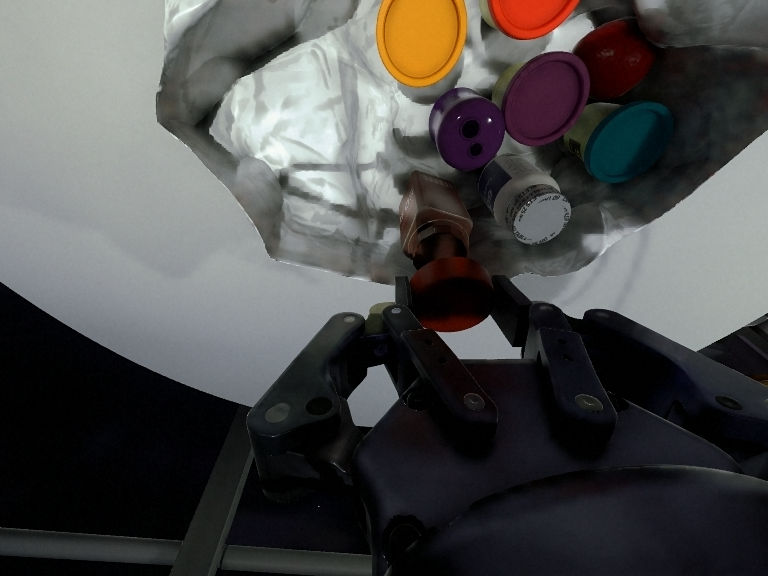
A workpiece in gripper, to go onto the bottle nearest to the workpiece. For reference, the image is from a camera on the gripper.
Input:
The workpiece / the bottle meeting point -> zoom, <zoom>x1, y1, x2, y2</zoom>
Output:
<zoom>350, 160, 510, 320</zoom>
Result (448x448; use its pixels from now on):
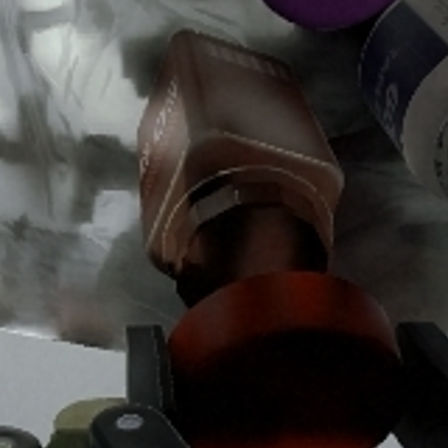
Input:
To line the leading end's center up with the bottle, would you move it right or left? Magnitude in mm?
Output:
0 mm
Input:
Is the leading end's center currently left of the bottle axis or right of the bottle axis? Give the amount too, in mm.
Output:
0 mm
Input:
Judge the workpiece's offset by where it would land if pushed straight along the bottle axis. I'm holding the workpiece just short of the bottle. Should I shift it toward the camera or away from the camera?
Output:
I should shift it away from the camera.
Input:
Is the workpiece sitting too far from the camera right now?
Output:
No
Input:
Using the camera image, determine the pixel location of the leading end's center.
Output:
[275, 358]
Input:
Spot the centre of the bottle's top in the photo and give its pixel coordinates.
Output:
[254, 273]
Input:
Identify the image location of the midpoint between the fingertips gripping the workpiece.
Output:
[270, 363]
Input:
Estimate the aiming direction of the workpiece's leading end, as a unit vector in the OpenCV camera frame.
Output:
[0.01, -0.69, 0.72]
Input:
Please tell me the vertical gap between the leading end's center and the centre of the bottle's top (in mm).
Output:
42 mm
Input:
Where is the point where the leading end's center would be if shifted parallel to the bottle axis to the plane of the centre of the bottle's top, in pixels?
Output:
[247, 247]
